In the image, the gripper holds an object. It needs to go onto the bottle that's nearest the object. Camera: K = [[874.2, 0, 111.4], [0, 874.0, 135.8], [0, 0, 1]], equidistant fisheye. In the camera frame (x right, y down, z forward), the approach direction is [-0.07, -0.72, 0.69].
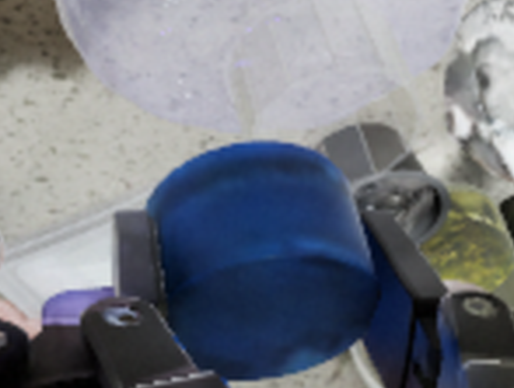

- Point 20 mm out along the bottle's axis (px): (363, 215)
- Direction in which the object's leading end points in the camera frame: [-0.05, -0.71, 0.70]
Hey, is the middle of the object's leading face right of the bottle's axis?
No
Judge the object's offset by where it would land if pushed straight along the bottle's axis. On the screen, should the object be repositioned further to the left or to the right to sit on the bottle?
It should be repositioned further to the right.
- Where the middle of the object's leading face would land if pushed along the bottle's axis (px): (240, 184)
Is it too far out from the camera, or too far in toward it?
Too far out from the camera, 6 mm.
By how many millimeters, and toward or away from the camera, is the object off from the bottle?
6 mm away from the camera.
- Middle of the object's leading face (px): (246, 211)
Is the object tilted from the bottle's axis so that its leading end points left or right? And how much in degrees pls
Right, 1°
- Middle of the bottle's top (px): (337, 135)
